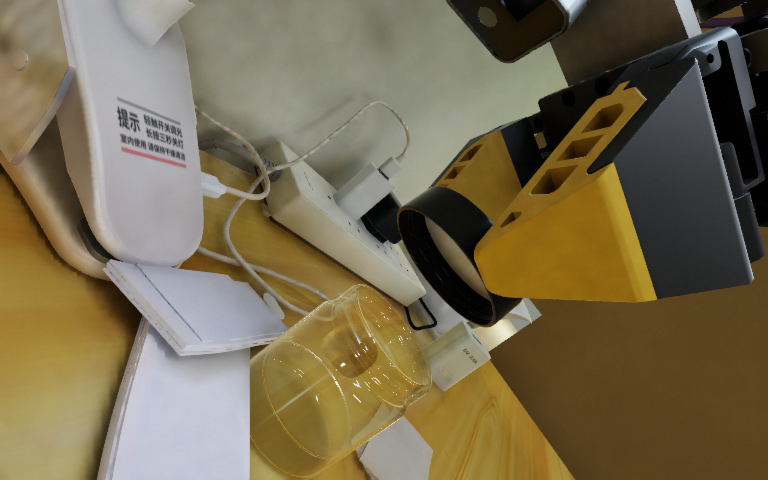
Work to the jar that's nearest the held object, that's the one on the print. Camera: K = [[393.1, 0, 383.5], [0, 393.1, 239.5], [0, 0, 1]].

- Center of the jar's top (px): (394, 333)
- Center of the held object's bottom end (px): (440, 269)
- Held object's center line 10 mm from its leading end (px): (462, 252)
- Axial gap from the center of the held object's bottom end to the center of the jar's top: 27.7 mm
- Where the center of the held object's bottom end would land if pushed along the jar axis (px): (377, 316)
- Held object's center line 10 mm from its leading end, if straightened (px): (464, 251)
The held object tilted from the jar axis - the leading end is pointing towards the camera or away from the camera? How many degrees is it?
Towards, 23.7°
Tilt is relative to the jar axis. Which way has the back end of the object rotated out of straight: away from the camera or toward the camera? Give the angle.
Away from the camera, 23.7°
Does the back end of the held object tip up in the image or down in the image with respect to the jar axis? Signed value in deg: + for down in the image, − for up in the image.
-1.1
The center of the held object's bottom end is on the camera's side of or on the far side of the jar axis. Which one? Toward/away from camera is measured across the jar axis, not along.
Camera's side
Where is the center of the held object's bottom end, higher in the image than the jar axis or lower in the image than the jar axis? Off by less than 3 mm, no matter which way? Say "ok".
Higher
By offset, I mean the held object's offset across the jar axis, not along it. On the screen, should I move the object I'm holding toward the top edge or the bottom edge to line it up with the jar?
bottom
